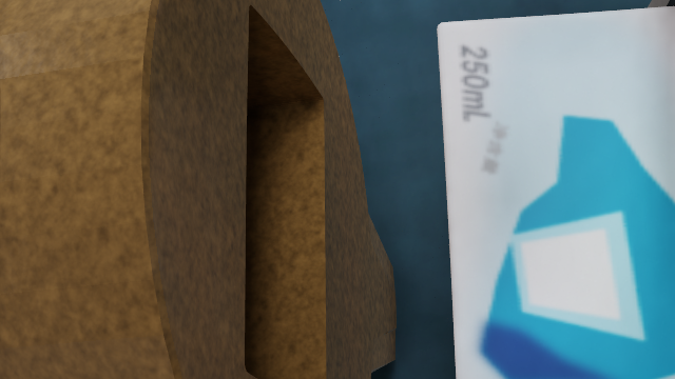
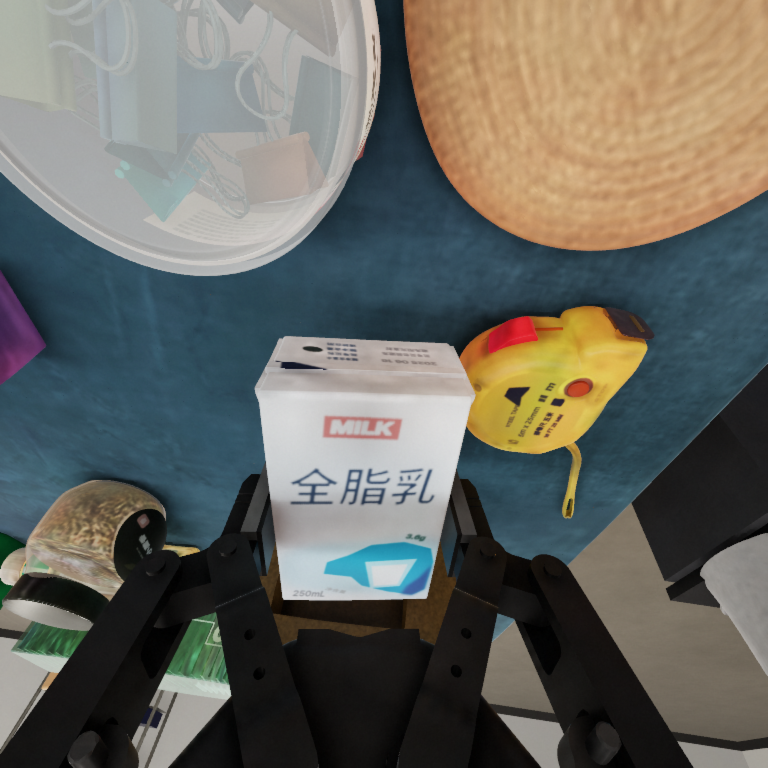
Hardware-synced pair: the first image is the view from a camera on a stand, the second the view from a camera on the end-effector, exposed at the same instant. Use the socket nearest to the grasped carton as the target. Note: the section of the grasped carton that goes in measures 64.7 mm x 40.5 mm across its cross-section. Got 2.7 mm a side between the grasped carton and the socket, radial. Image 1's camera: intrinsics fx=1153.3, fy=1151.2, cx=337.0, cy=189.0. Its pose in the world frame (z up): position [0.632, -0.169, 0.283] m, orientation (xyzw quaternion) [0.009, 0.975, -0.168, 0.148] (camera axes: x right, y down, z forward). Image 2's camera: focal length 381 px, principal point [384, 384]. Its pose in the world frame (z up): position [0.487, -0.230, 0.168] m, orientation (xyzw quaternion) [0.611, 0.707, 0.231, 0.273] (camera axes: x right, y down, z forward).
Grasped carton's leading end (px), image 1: [447, 226]
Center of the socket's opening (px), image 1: [289, 213]
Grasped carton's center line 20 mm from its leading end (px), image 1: [560, 220]
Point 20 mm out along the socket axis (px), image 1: [390, 202]
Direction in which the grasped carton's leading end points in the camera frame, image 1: [-0.99, 0.06, 0.09]
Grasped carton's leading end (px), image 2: [356, 559]
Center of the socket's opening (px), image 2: [344, 575]
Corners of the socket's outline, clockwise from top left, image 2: [292, 527], [410, 542], [405, 632], [267, 613]
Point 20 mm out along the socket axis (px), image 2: [343, 559]
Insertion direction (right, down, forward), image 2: [-0.06, 0.74, 0.67]
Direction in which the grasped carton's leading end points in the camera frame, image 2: [-0.07, 0.85, 0.52]
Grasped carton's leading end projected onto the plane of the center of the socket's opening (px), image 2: [356, 584]
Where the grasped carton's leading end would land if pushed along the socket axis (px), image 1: [281, 243]
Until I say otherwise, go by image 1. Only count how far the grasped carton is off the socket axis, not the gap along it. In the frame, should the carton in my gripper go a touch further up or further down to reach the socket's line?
up
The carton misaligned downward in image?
Yes
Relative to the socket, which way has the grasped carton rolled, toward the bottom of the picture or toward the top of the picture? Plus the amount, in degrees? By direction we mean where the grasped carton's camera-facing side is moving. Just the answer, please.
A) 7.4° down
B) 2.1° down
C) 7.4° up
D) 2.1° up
A
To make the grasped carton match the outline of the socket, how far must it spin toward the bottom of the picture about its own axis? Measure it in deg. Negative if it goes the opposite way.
-7.4
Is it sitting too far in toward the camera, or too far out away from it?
Too far in toward the camera
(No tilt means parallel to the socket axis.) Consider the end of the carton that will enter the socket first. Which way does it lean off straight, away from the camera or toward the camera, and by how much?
Toward the camera, 10.4°
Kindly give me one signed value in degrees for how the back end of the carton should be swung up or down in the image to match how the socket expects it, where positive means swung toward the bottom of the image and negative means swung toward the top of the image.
-3.0°
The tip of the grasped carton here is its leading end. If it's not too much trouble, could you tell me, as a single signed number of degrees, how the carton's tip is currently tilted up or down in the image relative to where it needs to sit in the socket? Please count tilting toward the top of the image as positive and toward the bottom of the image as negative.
+3.0°
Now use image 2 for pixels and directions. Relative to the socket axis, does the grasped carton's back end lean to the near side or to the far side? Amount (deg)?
10.7° to the far side
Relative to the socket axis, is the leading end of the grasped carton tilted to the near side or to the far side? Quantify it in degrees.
10.7° to the near side
